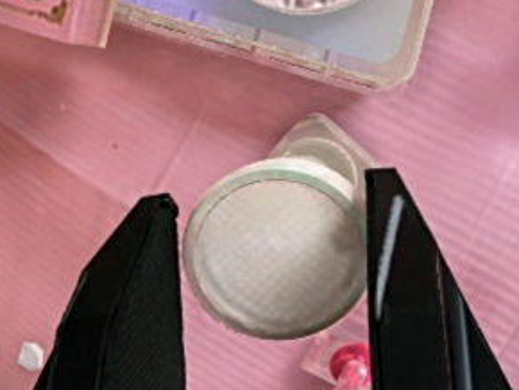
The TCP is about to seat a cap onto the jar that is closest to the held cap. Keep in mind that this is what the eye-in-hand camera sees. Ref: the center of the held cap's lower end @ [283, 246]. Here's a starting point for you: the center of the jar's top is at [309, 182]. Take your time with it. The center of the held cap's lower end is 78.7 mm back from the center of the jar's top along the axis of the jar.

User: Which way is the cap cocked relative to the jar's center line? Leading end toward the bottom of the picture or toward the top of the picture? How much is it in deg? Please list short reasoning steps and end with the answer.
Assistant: Leading end at [283, 246]
10 mm back along its center line: [272, 265]
If it were straight, that would be at [266, 262]
The difference has a component of 2.5 px toward the bottom of the picture
At about 6.27 px/mm, that's 2.5 / 6.27 = 0.4 mm
Its tail end leans asin(0.4 / 10) = 2° that way, so its leading end points toward the top of the picture
So: 2° up

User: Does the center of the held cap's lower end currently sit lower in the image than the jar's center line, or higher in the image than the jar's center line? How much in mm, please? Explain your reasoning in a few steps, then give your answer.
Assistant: Leading end at [283, 246], jar at [309, 182]
Gap along the axis ≈ 78.7 mm
Pushed straight on, it lands at [353, 178]
Its miss has a component of 5.3 px toward the top of the picture
Scale that way ≈ 3.49 px/mm
Offset = 5.3 / 3.49 = 1.5 mm
So: 1.5 mm higher

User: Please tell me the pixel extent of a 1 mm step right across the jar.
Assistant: 3.5
